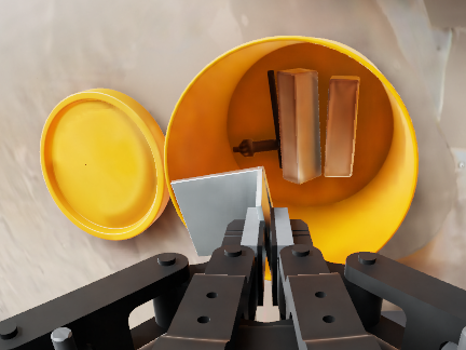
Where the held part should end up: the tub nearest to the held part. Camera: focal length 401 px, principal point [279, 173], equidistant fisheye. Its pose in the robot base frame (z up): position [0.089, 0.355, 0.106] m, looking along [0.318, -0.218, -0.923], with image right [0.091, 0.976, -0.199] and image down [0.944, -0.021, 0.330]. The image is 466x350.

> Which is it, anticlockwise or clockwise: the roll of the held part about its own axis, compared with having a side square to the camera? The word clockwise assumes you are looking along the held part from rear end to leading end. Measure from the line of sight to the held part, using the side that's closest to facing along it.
anticlockwise
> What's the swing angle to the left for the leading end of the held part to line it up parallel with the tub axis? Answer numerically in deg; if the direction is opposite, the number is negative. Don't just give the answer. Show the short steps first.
Leading end at [228, 214]
20 mm back along its center line: [222, 238]
If it were straight, that would be at [212, 235]
The difference has a component of 9.8 px to the right
At about 2.38 px/mm, that's 9.8 / 2.38 = 4.1 mm
Its rear end leans asin(4.1 / 20) = 12° that way, so its leading end points to the left
So: -12
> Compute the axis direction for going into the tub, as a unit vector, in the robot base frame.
[0.00, 0.00, -1.00]
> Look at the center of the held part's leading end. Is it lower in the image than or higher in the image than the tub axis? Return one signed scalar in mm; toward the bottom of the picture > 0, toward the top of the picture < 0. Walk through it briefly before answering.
Leading end at [228, 214], tub at [285, 171]
Gap along the axis ≈ 7.8 mm
Pushed straight in, it lands at [233, 206]
Its miss has a component of 39.4 px toward the bottom of the picture
Scale that way ≈ 2.1 px/mm
Offset = 39.4 / 2.1 = 18.8 mm
So: +18.8
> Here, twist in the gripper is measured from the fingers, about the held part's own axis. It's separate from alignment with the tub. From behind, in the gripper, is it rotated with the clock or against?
against
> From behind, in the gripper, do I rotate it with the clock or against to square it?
with
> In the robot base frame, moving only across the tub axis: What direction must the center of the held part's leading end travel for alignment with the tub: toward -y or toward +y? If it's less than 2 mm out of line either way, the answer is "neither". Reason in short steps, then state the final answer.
Move to the right ≈ 24.1 mm, along [0.09, 1.00, 0.00]
Move toward the bottom of the picture ≈ -18.7 mm, along [1.00, -0.09, 0.00]
y: 24.1 × 1.0 + -18.7 × -0.09 = 25.8 mm
So: +y
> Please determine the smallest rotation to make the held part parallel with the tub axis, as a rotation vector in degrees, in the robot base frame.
[12, -4, 0]
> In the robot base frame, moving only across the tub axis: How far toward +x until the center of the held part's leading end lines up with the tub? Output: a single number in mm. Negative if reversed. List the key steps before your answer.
Move to the right ≈ 24.1 mm, along [0.09, 1.00, 0.00]
Move toward the bottom of the picture ≈ -18.7 mm, along [1.00, -0.09, 0.00]
x: 24.1 × 0.09 + -18.7 × 1.0 = -16.5 mm
So: -16.5
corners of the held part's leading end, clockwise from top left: [172, 181], [263, 163], [281, 244], [198, 257]
